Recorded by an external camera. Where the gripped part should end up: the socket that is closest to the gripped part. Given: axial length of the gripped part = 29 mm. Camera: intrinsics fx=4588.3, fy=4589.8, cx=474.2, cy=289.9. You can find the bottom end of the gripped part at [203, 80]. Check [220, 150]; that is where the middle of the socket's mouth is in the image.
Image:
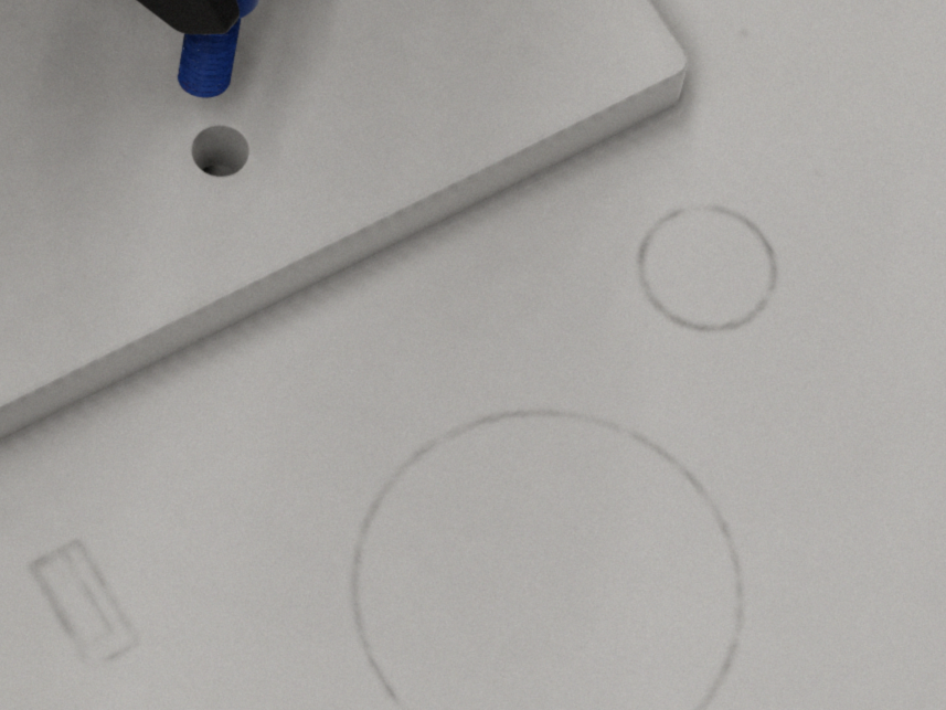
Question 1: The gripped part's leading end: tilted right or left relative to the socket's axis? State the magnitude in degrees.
4° left
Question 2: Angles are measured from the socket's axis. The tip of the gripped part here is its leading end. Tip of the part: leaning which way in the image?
Left
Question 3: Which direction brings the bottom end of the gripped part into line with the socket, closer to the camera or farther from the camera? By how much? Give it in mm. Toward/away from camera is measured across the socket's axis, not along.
7 mm closer
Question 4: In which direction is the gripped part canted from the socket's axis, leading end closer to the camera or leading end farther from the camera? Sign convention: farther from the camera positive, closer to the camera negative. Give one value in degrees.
-15
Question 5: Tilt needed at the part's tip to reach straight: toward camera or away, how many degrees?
Away, 15°
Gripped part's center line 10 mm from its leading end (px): [210, 37]
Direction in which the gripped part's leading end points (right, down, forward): [-0.16, 0.64, 0.75]
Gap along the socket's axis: 10 mm
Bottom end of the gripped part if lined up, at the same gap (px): [222, 121]
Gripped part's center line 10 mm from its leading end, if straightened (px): [205, 50]
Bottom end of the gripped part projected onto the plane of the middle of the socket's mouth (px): [201, 109]
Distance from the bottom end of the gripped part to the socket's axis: 8 mm
